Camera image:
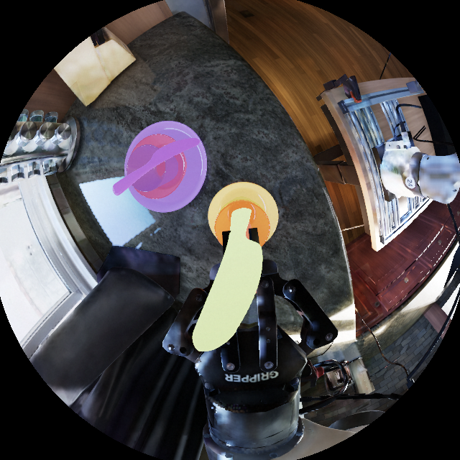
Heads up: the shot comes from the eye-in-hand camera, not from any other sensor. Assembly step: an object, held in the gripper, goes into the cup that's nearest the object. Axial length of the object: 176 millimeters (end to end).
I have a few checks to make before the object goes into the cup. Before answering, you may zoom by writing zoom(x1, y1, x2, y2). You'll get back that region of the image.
zoom(140, 120, 320, 300)
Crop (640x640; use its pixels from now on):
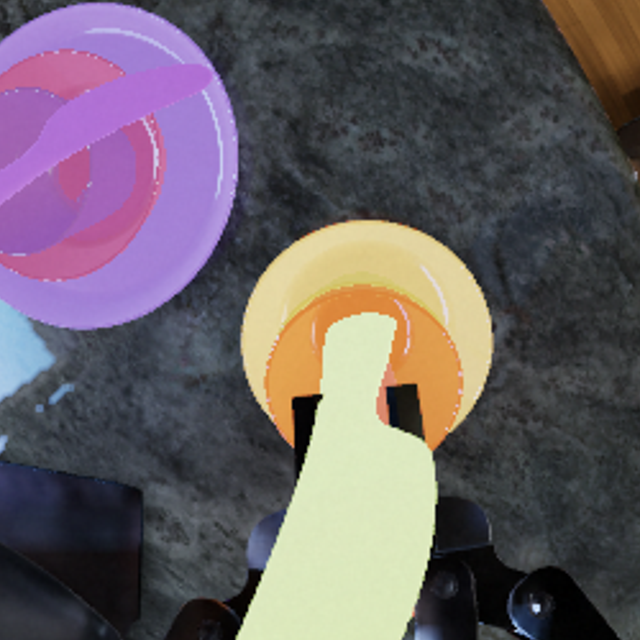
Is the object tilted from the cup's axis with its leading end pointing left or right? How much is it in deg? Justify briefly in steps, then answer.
Leading end at x=364, y=317
50 mm back along its center line: x=356, y=360
If it were straight, that would be at x=367, y=360
The difference has a component of 11.5 px left
At about 3.77 px/mm, that's 11.5 / 3.77 = 3.1 mm
Its tail end leans asin(3.1 / 50) = 4° that way, so its leading end points right
=> 4° right
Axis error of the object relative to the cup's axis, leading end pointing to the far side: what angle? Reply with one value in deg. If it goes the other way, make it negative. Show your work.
Leading end at x=364, y=317
50 mm back along its center line: x=356, y=360
If it were straight, that would be at x=367, y=360
The difference has a component of 1.1 px to the near side
At about 3.61 px/mm, that's 1.1 / 3.61 = 0.3 mm
Its tail end leans asin(0.3 / 50) = 0° that way
=> 0
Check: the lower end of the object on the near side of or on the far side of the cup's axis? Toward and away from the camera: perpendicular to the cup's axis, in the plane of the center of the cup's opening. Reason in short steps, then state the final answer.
Leading end at x=364, y=317, cup at x=364, y=388
Gap along the axis ≈ 12.1 mm
Pushed straight in, it lands at x=363, y=310
Its miss has a component of 78.2 px to the near side
Scale that way ≈ 2.57 px/mm
Offset = 78.2 / 2.57 = 30.4 mm
=> near side
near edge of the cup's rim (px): x=357, y=294
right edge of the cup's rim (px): x=458, y=382
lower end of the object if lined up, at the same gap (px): x=364, y=400
